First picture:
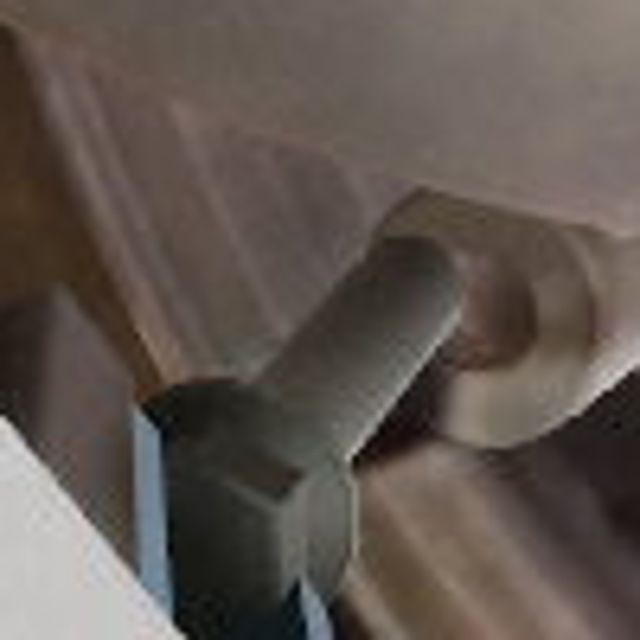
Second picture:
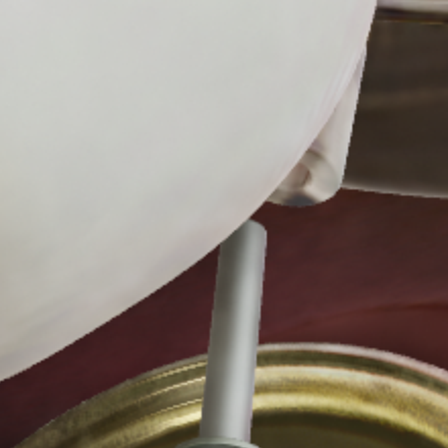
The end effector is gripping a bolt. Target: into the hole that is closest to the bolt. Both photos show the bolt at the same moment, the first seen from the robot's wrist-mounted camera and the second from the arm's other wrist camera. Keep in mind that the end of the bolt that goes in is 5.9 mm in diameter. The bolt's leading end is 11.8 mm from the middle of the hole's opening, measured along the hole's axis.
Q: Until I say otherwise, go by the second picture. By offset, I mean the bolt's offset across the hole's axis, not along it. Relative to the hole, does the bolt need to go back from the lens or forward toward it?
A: Back from the lens, 2.1 mm.
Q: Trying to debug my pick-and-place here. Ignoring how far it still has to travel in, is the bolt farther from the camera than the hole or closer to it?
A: Closer
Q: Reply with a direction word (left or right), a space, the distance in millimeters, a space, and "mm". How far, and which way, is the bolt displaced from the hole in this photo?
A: left 4.0 mm
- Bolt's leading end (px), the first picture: [411, 285]
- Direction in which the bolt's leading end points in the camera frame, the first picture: [0.15, -0.28, 0.95]
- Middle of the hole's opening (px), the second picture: [286, 175]
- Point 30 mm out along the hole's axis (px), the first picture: [277, 461]
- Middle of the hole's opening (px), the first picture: [476, 316]
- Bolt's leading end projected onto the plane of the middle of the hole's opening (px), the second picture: [259, 160]
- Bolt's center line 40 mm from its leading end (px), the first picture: [190, 554]
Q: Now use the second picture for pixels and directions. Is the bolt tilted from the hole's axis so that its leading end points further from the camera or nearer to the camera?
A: Further
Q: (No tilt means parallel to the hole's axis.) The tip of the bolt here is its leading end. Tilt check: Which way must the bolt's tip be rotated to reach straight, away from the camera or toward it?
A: The tip must be rotated 4° toward the camera.
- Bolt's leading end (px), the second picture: [244, 230]
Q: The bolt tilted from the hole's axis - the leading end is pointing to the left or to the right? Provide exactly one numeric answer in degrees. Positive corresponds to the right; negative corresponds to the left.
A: -5
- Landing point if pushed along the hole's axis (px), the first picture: [483, 237]
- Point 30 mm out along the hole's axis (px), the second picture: [248, 365]
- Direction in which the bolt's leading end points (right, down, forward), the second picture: [0.08, -0.71, 0.70]
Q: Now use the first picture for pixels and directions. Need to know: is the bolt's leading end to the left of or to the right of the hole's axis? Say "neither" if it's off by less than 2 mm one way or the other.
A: neither
